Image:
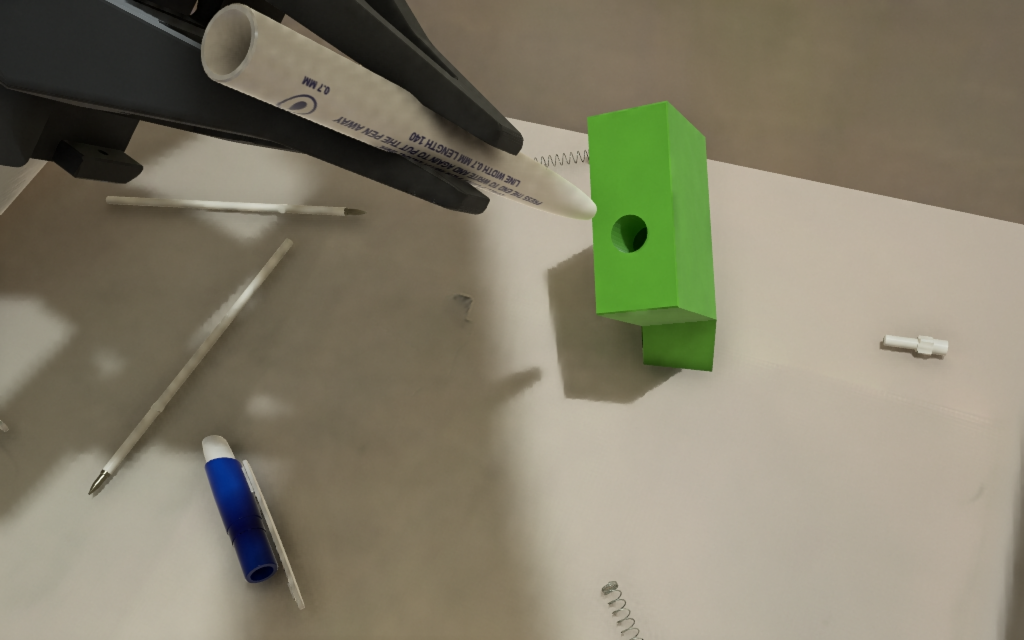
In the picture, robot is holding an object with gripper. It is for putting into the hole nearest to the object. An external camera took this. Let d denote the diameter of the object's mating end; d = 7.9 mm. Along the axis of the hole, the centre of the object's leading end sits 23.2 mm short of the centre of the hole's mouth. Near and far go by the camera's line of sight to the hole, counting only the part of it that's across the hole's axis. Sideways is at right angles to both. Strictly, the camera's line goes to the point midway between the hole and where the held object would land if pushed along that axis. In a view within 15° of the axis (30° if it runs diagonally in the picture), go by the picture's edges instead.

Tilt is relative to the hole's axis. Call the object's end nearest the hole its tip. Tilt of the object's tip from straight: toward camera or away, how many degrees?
Toward, 3°
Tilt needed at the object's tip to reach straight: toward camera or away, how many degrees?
Away, 3°
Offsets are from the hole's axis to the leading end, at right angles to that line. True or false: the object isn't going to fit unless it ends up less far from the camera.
True
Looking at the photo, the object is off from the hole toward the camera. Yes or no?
No
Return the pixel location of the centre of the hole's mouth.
[629, 233]
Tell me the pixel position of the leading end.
[588, 210]
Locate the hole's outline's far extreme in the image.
[613, 225]
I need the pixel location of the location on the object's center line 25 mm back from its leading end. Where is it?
[535, 185]
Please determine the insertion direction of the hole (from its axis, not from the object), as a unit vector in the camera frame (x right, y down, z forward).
[0.47, 0.09, 0.88]
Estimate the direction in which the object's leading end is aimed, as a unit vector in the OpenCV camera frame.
[0.51, 0.10, 0.86]
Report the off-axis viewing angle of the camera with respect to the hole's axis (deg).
23
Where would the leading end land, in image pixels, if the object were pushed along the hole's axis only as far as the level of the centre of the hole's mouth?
[624, 228]
